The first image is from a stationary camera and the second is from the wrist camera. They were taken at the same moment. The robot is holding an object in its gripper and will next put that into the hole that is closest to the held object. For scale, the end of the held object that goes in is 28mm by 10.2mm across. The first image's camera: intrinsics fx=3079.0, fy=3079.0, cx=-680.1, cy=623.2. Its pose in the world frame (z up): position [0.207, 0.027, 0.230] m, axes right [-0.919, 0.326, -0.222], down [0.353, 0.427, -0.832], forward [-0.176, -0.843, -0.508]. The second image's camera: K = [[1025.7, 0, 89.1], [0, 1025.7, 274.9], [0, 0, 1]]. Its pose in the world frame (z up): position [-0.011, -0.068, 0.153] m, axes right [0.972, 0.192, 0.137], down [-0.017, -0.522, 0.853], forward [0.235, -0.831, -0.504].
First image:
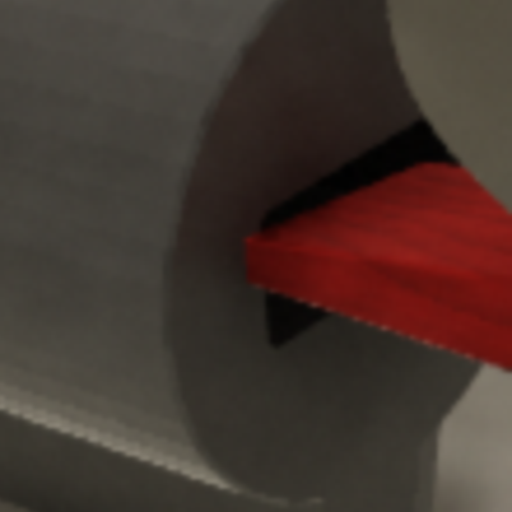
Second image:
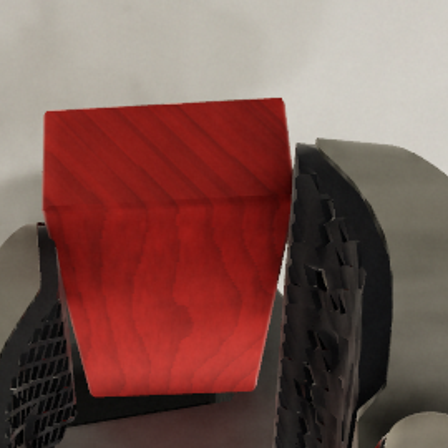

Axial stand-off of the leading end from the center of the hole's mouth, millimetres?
1 mm
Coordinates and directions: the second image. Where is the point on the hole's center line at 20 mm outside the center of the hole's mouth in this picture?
(125, 321)
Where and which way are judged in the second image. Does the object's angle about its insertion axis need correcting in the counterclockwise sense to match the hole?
Yes.
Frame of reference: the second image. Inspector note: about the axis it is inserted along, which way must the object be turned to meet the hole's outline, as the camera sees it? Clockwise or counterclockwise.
counterclockwise
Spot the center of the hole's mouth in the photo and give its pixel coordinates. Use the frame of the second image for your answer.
(131, 374)
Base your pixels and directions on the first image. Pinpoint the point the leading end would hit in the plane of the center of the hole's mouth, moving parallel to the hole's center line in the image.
(328, 219)
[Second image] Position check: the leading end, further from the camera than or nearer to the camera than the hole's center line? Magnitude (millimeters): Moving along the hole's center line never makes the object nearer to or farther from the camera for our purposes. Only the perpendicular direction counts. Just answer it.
nearer, 2 mm
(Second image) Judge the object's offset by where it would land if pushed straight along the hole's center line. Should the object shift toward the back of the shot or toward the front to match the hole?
Toward the back
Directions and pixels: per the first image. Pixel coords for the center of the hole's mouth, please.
(372, 218)
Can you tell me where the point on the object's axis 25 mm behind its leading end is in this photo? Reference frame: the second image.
(170, 317)
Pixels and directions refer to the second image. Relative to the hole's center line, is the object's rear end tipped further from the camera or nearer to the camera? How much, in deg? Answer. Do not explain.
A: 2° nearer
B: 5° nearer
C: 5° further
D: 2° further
A
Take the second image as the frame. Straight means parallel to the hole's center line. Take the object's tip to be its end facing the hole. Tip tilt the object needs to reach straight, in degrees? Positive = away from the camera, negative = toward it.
-2°
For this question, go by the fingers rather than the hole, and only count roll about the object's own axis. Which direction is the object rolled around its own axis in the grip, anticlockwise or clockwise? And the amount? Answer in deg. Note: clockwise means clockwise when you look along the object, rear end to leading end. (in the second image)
anticlockwise, 2°
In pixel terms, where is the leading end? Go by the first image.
(333, 221)
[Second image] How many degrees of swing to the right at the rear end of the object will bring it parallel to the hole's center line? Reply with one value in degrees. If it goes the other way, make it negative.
0
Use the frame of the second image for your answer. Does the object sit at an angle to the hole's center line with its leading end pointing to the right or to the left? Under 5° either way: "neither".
neither
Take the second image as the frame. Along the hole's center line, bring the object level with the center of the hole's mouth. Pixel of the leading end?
(172, 383)
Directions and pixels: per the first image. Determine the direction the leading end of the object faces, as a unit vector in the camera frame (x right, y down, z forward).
[-0.56, -0.29, 0.78]
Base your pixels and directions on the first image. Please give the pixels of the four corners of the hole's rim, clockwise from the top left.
(259, 216), (473, 86), (478, 220), (269, 352)
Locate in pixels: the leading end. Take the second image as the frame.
(172, 381)
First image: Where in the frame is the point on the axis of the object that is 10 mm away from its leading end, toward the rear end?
(415, 239)
